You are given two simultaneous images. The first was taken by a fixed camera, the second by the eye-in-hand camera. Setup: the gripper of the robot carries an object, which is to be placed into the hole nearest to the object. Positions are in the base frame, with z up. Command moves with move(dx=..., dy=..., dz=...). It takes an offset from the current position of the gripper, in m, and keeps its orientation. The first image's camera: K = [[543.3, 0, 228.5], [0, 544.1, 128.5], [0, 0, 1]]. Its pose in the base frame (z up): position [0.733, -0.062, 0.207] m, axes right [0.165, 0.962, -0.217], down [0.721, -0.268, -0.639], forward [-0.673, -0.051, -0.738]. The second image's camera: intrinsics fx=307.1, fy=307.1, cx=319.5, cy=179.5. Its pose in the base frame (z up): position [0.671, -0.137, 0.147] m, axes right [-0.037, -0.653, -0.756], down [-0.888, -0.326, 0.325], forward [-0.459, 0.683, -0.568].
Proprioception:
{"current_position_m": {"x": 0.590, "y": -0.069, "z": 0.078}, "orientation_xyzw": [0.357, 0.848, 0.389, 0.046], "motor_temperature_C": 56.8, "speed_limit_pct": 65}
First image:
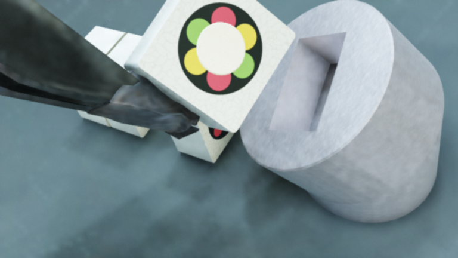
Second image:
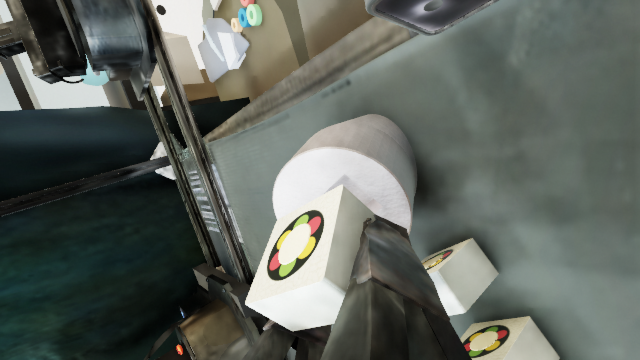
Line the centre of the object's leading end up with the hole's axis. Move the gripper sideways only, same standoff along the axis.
move(dx=-0.020, dy=0.003, dz=0.002)
